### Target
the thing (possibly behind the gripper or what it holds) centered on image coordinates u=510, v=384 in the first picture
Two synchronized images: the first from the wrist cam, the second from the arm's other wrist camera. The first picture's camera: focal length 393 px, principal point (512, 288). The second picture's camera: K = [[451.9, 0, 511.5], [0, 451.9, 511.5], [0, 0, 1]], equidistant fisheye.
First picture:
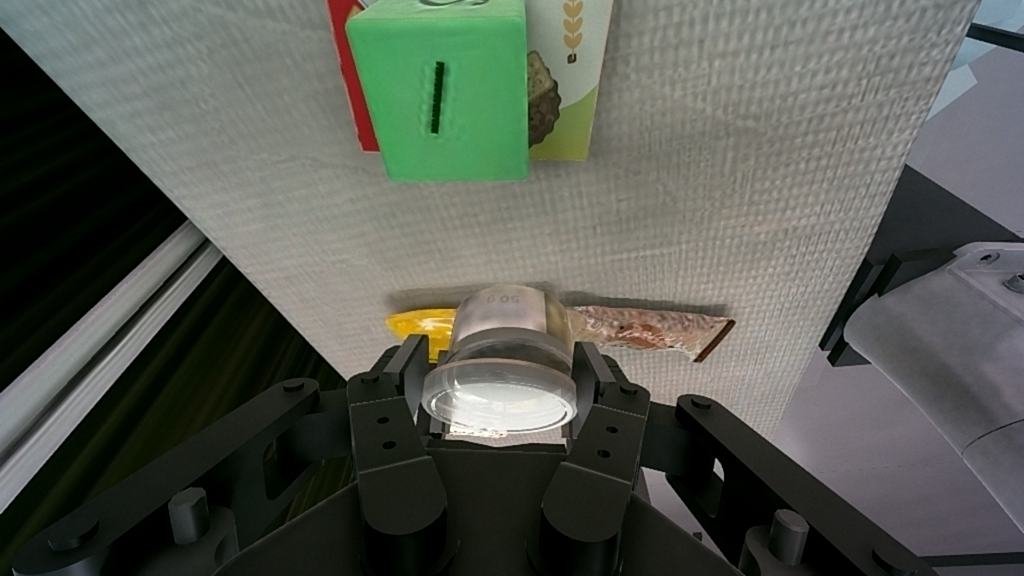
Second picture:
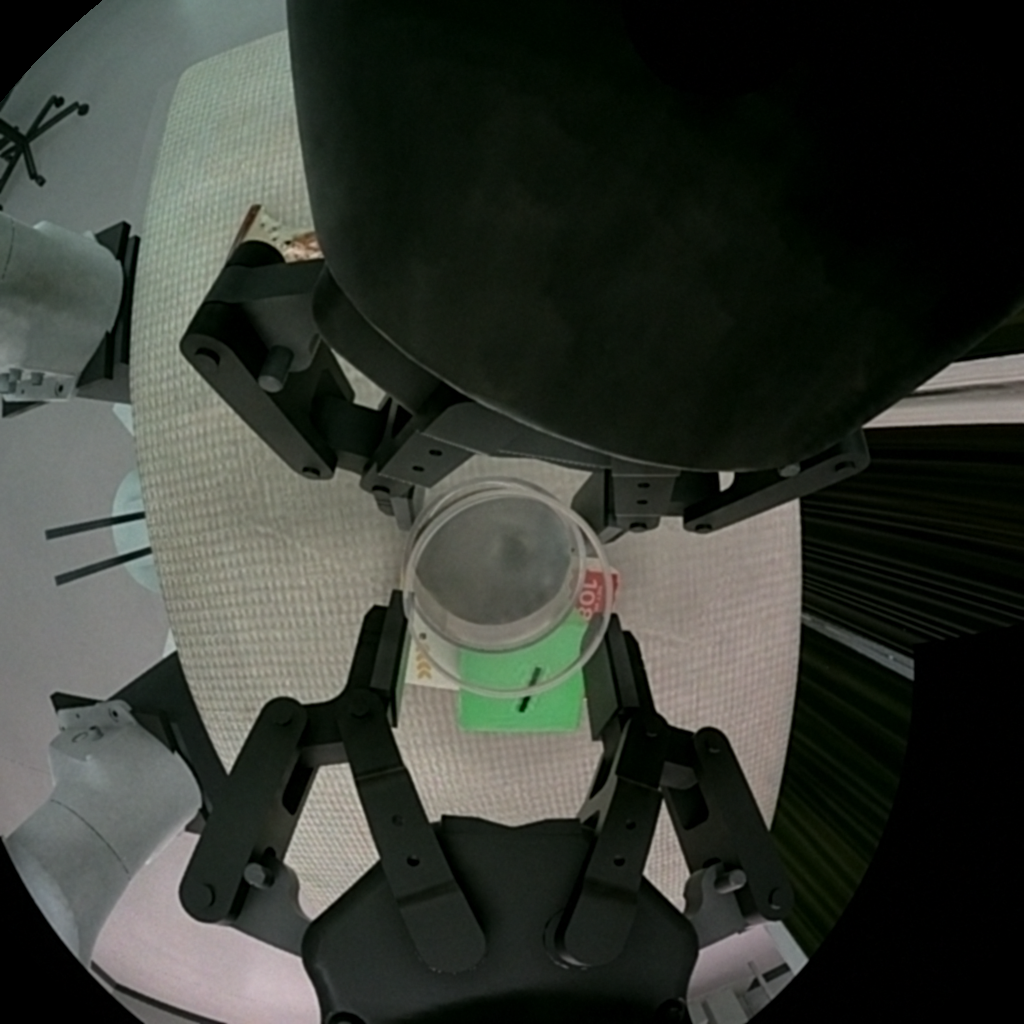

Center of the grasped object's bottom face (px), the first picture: (500, 392)
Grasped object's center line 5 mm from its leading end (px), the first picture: (499, 404)
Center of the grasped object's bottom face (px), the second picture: (508, 593)
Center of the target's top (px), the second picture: (495, 569)
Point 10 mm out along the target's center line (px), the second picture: (498, 577)
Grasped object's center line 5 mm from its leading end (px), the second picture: (511, 595)
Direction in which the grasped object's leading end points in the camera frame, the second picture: [-0.15, 0.07, 0.99]
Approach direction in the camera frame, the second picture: [-0.10, -0.11, 0.99]
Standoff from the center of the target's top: 7 mm
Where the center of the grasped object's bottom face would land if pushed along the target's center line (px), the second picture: (506, 587)
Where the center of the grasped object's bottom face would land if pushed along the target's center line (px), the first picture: (501, 376)
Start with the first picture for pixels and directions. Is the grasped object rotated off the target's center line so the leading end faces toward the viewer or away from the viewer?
Toward
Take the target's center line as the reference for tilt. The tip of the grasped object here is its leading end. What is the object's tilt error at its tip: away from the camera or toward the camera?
The tip is off by 10° toward the camera.
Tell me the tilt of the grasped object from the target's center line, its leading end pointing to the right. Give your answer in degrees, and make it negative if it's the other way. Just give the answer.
2
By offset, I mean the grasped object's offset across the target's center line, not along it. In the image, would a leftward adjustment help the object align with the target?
No
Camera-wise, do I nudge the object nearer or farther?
farther
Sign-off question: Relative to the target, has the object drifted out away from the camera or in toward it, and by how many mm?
In toward the camera, 5 mm
